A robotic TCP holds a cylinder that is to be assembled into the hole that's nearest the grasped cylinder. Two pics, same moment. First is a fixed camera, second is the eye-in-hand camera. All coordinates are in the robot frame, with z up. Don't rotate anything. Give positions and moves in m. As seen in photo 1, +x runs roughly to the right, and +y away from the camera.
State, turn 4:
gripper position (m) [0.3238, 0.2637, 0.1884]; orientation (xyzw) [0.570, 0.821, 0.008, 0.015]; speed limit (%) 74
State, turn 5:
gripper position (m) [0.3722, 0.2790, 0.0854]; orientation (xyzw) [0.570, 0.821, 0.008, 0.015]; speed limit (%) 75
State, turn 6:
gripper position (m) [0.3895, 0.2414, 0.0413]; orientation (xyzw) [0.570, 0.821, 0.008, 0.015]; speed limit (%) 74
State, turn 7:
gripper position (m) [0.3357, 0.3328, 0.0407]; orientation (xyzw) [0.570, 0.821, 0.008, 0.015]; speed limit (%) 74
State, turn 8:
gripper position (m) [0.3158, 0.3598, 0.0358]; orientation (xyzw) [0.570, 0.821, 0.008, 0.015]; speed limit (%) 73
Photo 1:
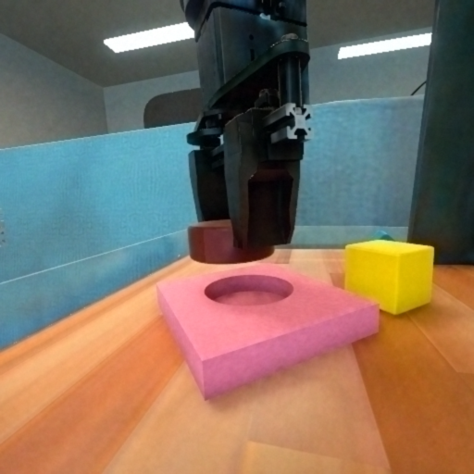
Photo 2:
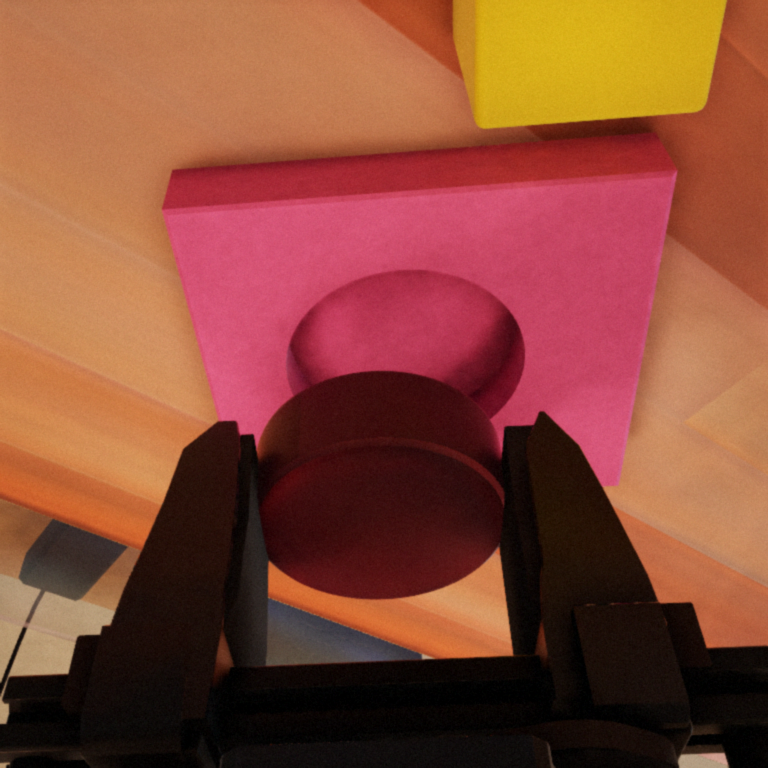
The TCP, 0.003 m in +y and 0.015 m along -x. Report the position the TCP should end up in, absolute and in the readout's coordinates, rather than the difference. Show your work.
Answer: Now at [0.3158, 0.3598, 0.0358]
Move by [-0.0150, 0.0030, 0.0000]
x: 0.3158 - 0.0150 = 0.3008
y: 0.3598 + 0.0030 = 0.3628
z: 0.0358 + 0.0000 = 0.0358
Final answer: [0.3008, 0.3628, 0.0358]
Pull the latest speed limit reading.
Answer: 73%
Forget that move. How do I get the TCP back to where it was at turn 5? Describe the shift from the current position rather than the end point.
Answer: [0.0564, -0.0808, 0.0496]
